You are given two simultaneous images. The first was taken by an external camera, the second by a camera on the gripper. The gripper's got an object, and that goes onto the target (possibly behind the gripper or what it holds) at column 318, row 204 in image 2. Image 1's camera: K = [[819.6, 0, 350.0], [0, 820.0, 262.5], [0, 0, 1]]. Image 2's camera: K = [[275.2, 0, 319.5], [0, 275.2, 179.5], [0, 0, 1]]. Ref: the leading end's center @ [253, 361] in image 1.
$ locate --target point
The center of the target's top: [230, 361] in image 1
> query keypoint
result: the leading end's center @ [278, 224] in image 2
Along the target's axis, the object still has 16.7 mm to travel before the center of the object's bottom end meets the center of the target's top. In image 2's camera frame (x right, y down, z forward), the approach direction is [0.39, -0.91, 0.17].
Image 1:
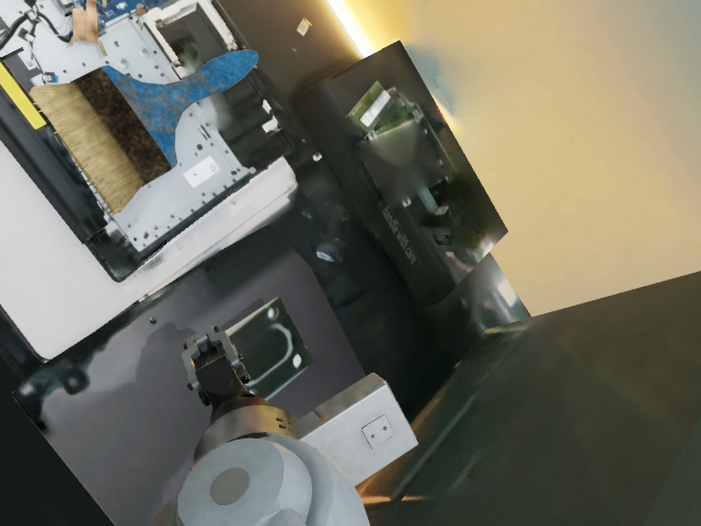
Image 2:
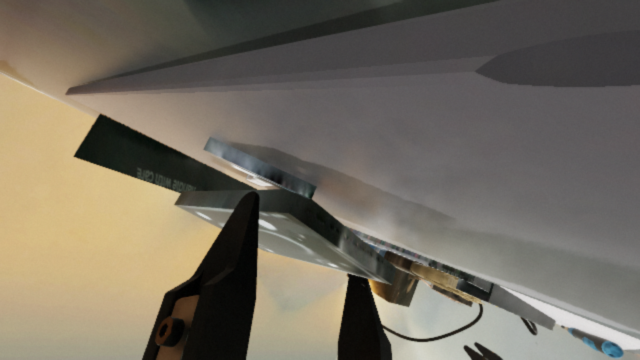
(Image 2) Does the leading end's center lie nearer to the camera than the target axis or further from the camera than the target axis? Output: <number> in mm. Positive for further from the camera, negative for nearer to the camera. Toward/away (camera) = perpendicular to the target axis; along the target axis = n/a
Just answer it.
1.4

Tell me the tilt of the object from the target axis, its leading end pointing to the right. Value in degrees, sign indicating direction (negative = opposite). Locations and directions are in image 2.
-1

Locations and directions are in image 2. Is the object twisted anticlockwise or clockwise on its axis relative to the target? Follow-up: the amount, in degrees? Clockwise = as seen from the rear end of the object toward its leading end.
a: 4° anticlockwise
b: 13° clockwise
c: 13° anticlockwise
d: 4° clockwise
a

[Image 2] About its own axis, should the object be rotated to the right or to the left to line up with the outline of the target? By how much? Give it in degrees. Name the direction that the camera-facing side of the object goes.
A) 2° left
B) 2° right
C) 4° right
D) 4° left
C

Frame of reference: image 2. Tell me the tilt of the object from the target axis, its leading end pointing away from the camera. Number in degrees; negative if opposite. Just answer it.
14

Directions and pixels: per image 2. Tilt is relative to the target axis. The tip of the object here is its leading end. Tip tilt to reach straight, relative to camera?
14° toward the camera.

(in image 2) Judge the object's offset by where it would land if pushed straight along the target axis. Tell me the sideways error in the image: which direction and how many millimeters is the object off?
Left, 13.8 mm

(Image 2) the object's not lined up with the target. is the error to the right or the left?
to the left
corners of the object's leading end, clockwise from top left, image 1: [187, 355], [275, 296], [313, 365], [230, 427]
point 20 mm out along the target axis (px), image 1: [240, 357]
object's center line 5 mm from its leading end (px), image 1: [255, 361]
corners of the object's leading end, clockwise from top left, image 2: [173, 186], [300, 189], [396, 267], [269, 240]
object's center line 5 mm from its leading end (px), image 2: [273, 234]
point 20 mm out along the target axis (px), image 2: [301, 242]
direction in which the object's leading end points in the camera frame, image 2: [0.34, -0.85, 0.40]
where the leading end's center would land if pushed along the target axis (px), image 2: [292, 193]
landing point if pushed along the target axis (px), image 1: [244, 364]

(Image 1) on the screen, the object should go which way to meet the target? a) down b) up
b

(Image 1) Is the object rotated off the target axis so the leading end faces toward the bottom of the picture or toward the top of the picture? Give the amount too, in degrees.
11° up

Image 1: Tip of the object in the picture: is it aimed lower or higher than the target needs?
higher
